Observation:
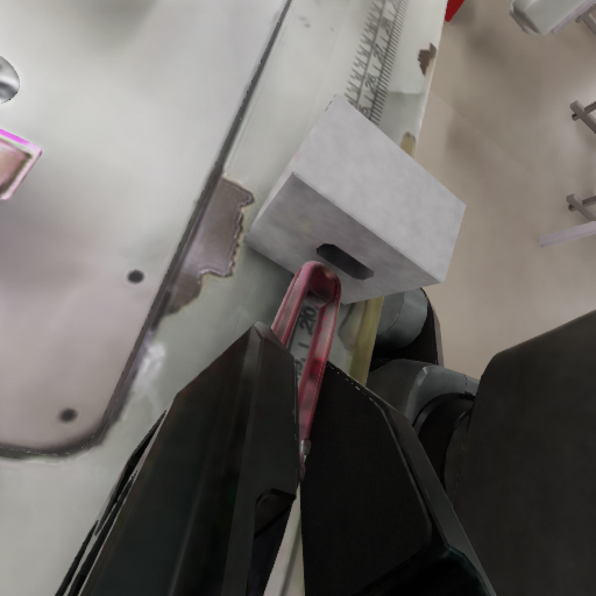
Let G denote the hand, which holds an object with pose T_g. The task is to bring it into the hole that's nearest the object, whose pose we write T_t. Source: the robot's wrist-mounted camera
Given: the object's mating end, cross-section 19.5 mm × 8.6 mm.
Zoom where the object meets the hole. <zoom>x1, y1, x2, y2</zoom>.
<zoom>220, 230, 390, 400</zoom>
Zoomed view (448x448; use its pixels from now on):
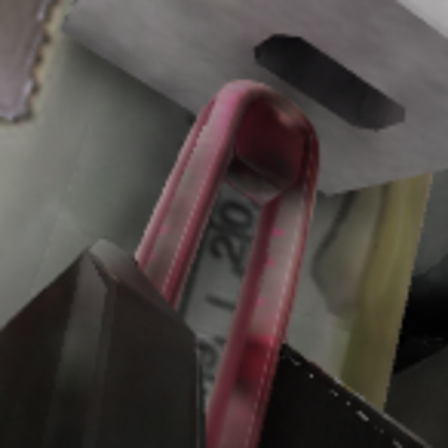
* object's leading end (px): (272, 105)
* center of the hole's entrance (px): (329, 85)
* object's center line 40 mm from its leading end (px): (200, 329)
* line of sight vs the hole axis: 62 degrees
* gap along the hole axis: 4.0 mm
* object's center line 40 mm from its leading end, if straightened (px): (160, 358)
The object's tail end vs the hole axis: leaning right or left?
right
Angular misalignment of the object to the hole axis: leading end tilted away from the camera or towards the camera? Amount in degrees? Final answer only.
away, 23 degrees
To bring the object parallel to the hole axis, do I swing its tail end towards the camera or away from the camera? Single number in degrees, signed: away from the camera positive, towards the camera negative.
23
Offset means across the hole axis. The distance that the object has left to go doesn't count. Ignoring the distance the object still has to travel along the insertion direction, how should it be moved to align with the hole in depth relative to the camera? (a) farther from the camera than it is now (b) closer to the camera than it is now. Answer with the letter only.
b
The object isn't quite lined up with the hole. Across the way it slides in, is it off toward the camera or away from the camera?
away
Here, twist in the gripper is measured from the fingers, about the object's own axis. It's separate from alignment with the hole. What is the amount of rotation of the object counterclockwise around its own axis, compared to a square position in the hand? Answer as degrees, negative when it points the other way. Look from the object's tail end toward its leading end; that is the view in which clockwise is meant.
-1
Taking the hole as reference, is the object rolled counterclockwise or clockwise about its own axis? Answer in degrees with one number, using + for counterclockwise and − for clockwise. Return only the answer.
-1
